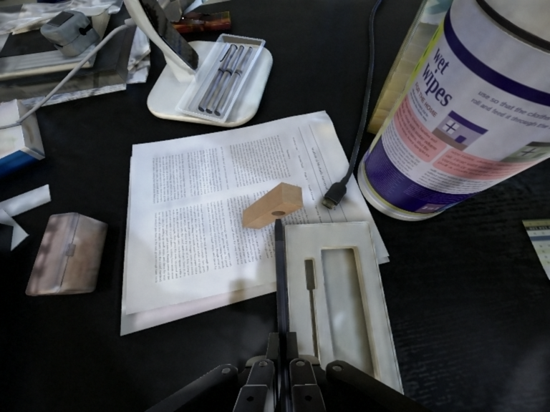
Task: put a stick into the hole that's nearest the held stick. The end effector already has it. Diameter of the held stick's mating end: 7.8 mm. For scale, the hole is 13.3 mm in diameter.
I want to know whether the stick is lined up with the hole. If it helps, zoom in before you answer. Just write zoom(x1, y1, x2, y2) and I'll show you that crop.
zoom(230, 170, 330, 270)
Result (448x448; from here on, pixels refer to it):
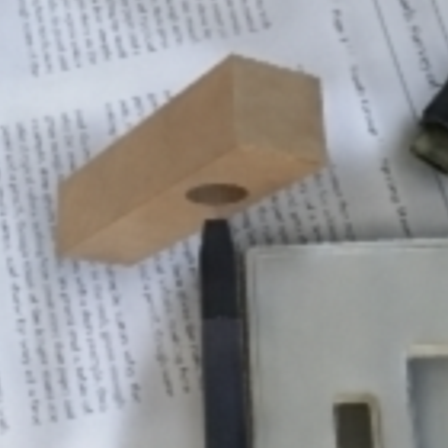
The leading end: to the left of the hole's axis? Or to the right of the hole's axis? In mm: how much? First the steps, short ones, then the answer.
Leading end at (215, 217), hole at (216, 194)
Gap along the axis ≈ 5.5 mm
Pushed straight in, it lands at (214, 191)
Its miss has a component of 2.1 px left
Scale that way ≈ 4.82 px/mm
Offset = 2.1 / 4.82 = 0.4 mm
Answer: left, 0.4 mm
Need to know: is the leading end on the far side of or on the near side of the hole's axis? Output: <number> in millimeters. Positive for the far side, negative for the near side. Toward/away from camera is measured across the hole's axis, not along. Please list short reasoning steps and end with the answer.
Leading end at (215, 217), hole at (216, 194)
Gap along the axis ≈ 5.5 mm
Pushed straight in, it lands at (214, 191)
Its miss has a component of 3.3 px to the near side
Scale that way ≈ 1.62 px/mm
Offset = 3.3 / 1.62 = 2.0 mm
Answer: -2.0
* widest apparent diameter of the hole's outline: 64 px
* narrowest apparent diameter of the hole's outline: 21 px
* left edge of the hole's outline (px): (184, 195)
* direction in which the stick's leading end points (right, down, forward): [-0.04, -0.93, 0.37]
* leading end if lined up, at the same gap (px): (217, 220)
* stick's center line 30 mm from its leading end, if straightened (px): (220, 366)
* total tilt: 1°
